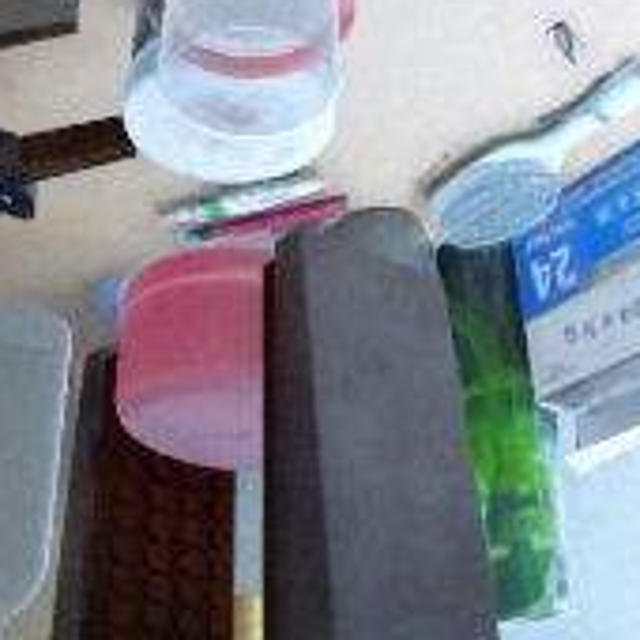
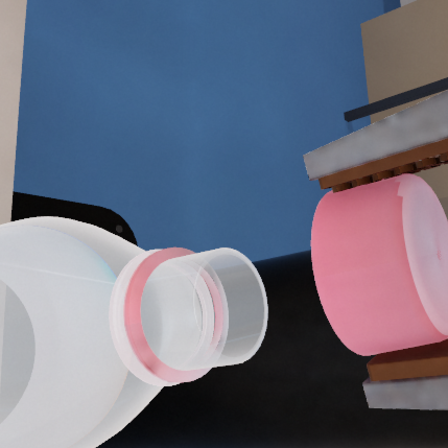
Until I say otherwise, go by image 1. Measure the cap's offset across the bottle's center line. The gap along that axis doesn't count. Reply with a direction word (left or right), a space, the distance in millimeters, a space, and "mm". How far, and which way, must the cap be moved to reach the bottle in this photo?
left 0.8 mm
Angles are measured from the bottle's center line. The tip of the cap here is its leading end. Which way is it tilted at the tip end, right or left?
right
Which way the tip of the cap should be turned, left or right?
It should be turned to the left.
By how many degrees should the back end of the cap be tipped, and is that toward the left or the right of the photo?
3°, toward the right.
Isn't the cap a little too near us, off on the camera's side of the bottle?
No
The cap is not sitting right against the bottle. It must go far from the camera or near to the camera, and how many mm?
Near to the camera, by 4.4 mm.
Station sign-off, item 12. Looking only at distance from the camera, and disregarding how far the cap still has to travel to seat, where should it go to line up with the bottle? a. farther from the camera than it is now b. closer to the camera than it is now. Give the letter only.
b
